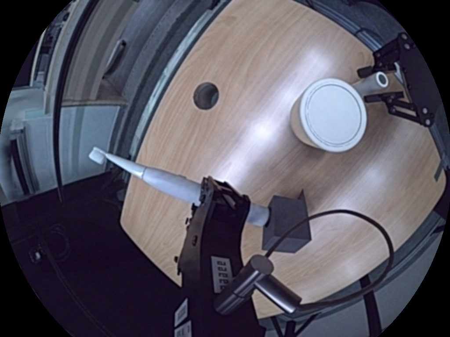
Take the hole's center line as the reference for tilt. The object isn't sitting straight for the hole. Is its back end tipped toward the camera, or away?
Toward
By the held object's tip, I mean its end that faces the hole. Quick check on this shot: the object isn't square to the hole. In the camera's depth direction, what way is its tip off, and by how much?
Away from the camera, 15°
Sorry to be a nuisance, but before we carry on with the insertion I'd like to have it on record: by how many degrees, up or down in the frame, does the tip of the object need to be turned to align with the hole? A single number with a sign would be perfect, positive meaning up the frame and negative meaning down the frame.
+6°
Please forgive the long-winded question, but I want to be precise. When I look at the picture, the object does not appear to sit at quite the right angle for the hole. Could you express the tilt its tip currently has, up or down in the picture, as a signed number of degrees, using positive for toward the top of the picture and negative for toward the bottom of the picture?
-6°
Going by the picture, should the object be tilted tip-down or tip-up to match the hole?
tip-up
